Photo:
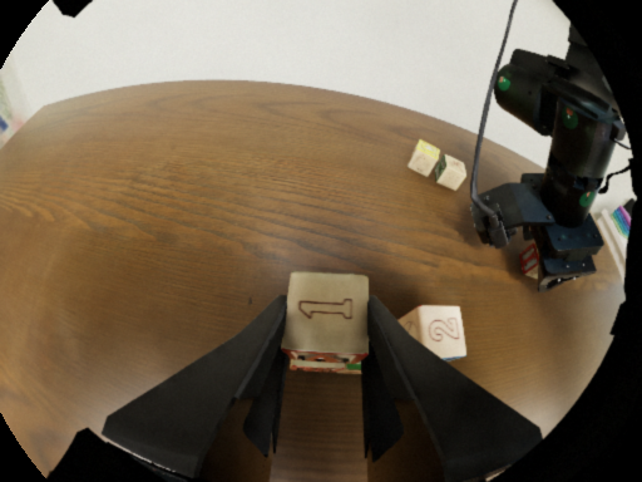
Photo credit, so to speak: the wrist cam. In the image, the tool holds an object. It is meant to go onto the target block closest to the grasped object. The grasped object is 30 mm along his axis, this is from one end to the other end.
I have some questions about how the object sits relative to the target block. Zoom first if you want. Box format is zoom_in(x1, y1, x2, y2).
zoom_in(250, 250, 380, 380)
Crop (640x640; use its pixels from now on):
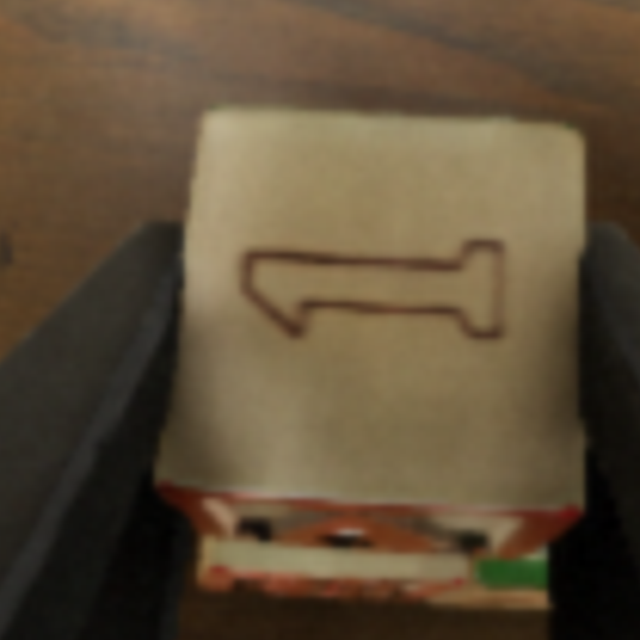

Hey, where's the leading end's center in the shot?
(376, 395)

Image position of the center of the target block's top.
(347, 453)

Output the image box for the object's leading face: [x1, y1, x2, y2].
[203, 236, 534, 559]

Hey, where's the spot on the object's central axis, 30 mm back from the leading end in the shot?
(382, 299)

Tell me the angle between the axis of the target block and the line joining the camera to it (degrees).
14°

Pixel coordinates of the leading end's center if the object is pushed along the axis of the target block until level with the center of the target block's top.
(328, 452)

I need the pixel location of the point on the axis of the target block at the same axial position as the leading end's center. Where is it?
(400, 396)

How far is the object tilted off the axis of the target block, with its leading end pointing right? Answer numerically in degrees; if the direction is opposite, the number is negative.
10

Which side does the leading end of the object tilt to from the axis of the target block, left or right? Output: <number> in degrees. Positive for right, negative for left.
10

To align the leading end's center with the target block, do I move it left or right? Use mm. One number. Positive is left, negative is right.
-2.3

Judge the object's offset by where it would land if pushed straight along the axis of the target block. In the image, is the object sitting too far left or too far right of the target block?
Left

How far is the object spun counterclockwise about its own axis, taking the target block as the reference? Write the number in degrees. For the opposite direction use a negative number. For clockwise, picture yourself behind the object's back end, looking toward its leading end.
-2

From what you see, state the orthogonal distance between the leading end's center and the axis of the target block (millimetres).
2.3 mm
